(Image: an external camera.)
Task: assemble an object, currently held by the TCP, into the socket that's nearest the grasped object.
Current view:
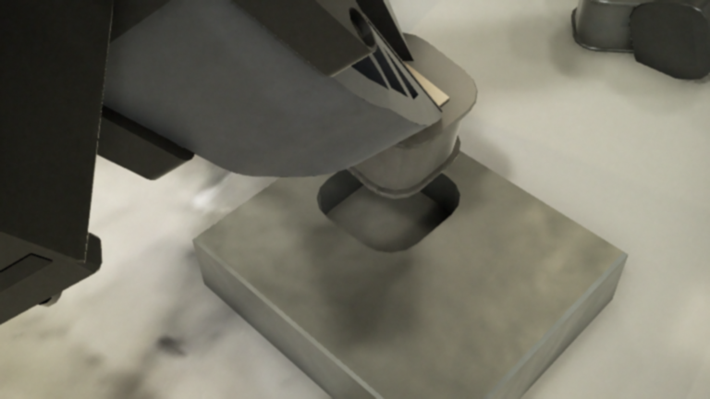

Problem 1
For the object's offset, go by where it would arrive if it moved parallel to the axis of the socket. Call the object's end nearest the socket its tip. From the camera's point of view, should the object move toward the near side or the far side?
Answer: Toward the far side.
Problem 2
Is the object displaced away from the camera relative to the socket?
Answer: No
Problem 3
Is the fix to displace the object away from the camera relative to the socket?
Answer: Yes
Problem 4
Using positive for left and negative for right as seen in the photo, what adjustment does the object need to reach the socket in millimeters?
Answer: +0.9 mm
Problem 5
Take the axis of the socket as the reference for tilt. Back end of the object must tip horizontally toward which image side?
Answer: Left
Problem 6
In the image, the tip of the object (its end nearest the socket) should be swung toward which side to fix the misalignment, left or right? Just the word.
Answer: right
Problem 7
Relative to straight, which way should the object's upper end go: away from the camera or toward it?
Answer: Its upper end should go away from the camera.
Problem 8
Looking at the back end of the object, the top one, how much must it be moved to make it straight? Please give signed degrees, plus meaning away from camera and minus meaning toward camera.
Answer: +9°
